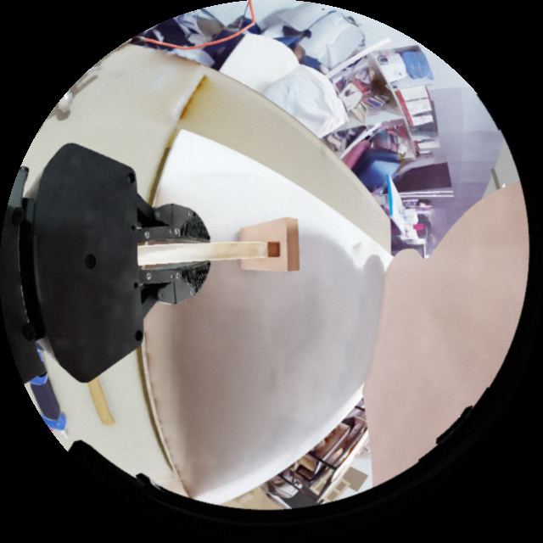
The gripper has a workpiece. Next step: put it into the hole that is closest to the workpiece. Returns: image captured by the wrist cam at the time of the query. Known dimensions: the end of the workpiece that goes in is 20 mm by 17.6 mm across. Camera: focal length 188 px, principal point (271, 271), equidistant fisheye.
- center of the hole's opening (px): (273, 249)
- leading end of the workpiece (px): (262, 249)
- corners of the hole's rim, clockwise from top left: (267, 241), (279, 240), (280, 257), (267, 257)
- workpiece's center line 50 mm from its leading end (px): (222, 250)
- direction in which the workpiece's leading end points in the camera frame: [0.86, -0.06, 0.51]
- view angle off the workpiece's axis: 62°
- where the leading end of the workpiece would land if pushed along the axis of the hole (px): (265, 249)
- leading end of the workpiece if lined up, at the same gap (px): (270, 249)
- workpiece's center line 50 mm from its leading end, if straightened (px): (225, 249)
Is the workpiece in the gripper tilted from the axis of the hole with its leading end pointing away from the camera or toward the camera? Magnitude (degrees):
toward, 12°
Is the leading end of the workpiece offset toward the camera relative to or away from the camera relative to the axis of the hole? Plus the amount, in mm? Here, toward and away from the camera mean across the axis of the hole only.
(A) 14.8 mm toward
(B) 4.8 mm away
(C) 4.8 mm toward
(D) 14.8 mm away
D
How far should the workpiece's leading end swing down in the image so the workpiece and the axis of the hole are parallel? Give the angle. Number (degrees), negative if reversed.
1
